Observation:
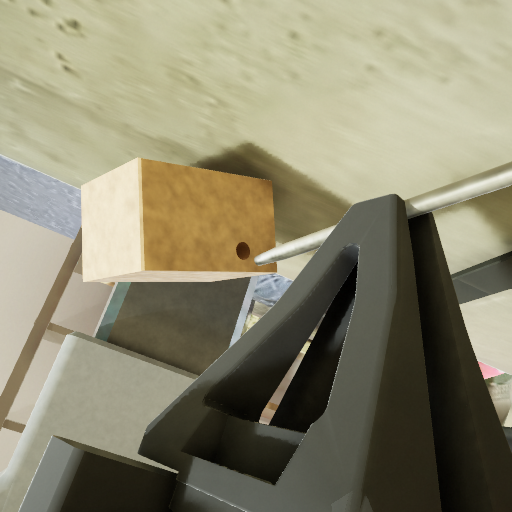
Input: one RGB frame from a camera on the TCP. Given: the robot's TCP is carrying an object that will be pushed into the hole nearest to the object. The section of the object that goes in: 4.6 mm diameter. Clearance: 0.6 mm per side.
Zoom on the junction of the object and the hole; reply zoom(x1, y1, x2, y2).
zoom(210, 190, 350, 330)
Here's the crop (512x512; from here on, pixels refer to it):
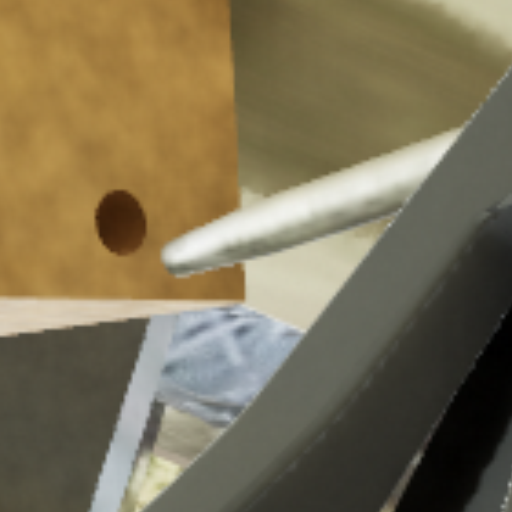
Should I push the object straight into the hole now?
Not yet. Tilt the object's back end 7° down in the image, pivoting on its leading end. Shift the object 3.9 mm up in the image and 3.9 mm toward the camera. Then guide it straight in.
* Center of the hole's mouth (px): [121, 222]
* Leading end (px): [176, 258]
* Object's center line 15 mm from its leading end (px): [293, 217]
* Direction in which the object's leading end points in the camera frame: [-0.63, 0.23, 0.74]
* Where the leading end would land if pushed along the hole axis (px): [161, 261]
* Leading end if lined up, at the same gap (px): [135, 220]
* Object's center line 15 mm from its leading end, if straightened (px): [300, 238]
